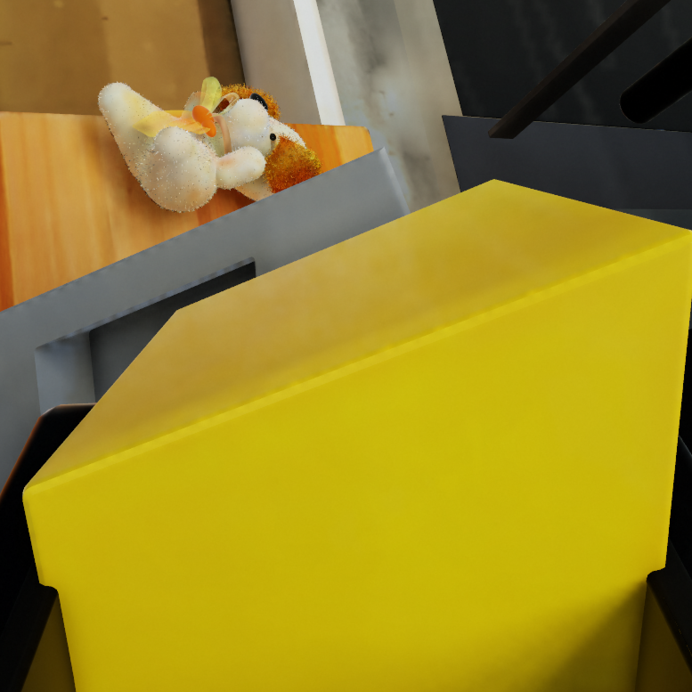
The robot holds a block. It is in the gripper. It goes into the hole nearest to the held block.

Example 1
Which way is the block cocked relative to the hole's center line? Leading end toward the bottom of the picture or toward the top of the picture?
up

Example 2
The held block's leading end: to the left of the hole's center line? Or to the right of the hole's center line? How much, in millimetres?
right, 30 mm

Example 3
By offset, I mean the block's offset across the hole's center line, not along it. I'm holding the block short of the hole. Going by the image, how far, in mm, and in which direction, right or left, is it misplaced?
30 mm, right

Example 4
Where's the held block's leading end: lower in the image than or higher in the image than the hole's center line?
higher

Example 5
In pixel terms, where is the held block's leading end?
(336, 366)

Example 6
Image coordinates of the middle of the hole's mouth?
(150, 392)

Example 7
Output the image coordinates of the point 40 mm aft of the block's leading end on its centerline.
(344, 596)

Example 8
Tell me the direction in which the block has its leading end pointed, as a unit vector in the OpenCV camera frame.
[0.04, -0.28, 0.96]

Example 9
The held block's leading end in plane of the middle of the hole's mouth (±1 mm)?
no

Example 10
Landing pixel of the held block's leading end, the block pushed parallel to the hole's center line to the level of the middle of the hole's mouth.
(335, 336)
